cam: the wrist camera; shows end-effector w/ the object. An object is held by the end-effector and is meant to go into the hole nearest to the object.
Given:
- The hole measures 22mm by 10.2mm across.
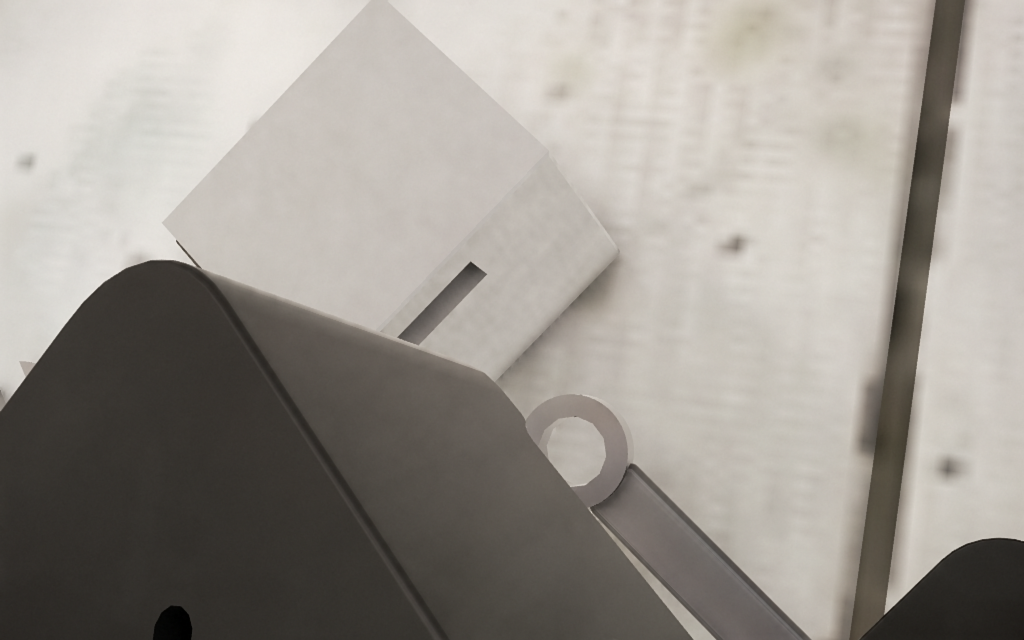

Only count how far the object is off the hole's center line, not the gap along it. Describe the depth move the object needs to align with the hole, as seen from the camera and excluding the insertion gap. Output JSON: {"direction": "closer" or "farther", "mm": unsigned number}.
{"direction": "farther", "mm": 7}
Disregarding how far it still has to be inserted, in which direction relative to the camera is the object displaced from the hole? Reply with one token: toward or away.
toward
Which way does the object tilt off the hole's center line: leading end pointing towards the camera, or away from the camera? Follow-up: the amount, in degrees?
towards, 3 degrees
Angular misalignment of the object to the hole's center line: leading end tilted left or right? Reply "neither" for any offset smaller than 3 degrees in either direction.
neither
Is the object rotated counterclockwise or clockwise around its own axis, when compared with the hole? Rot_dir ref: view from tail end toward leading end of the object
counterclockwise
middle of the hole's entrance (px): (434, 313)
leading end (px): (536, 411)
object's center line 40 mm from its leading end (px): (724, 596)
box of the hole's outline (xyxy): [380, 261, 487, 363]
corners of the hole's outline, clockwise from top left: (470, 261), (487, 274), (401, 363), (380, 355)
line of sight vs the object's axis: 80 degrees
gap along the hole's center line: 27 mm
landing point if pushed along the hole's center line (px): (427, 299)
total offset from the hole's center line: 7 mm
